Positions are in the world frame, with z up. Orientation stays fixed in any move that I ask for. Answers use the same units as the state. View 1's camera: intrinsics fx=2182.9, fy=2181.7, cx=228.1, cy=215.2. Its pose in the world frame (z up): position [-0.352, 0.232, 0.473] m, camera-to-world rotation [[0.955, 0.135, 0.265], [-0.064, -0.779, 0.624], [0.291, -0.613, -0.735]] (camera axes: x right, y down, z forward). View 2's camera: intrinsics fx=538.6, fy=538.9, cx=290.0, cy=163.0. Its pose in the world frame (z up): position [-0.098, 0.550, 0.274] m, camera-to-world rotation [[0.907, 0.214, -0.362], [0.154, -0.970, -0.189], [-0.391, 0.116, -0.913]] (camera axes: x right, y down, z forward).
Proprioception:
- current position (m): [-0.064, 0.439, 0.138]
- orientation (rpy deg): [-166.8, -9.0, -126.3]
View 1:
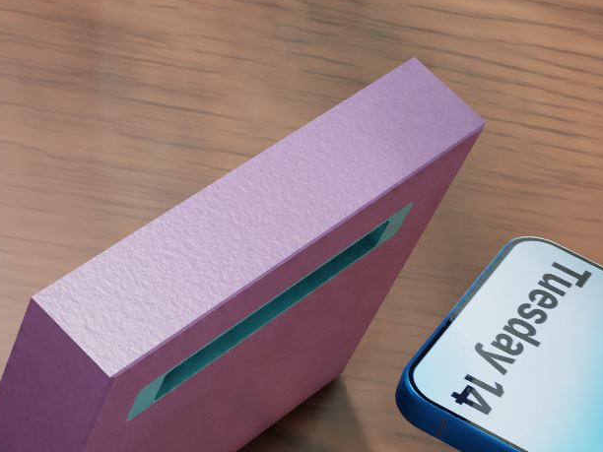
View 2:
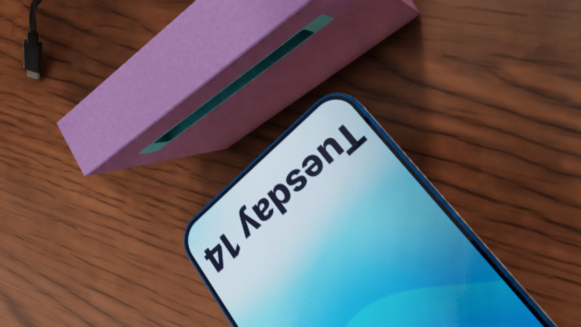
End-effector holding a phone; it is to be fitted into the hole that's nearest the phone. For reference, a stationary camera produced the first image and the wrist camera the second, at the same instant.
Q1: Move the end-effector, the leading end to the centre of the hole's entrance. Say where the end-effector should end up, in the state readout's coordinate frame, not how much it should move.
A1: [-0.094, 0.457, 0.108]

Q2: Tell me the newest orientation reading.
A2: [-166.8, -9.0, -126.3]
